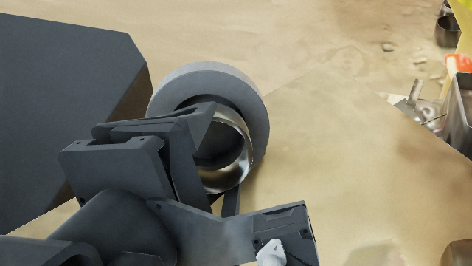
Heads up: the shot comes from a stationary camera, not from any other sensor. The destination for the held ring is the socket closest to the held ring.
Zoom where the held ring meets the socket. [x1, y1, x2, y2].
[120, 20, 290, 190]
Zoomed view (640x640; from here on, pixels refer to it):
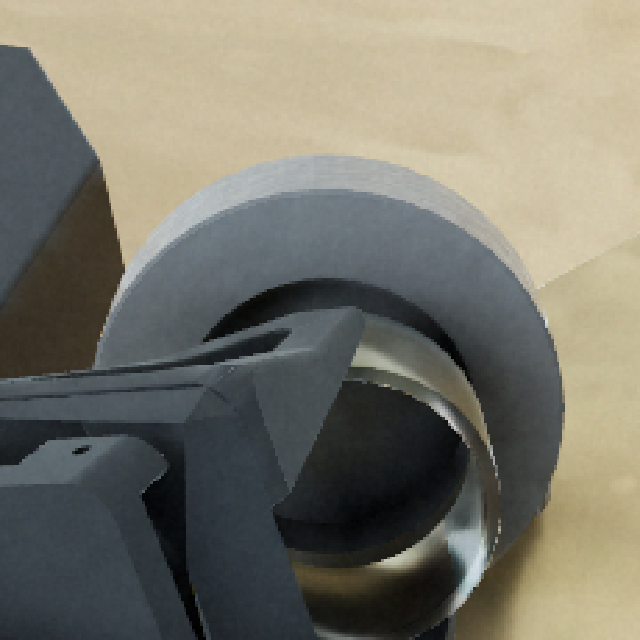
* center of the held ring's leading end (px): (339, 449)
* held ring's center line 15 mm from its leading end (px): (341, 481)
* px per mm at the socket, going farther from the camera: 4.8
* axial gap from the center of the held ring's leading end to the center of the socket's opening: 11.7 mm
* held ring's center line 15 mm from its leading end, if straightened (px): (339, 483)
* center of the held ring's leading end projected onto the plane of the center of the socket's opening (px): (339, 425)

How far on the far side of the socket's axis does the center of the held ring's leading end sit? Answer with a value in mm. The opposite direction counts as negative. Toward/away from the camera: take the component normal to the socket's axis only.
+1.2

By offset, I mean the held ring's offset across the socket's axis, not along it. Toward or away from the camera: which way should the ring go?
Toward the camera

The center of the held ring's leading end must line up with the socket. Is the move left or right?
left

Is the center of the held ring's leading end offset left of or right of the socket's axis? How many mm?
2.2 mm right

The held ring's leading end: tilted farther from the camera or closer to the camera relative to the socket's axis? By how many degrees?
1.2 degrees farther

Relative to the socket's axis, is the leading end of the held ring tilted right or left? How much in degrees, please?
1.3 degrees left
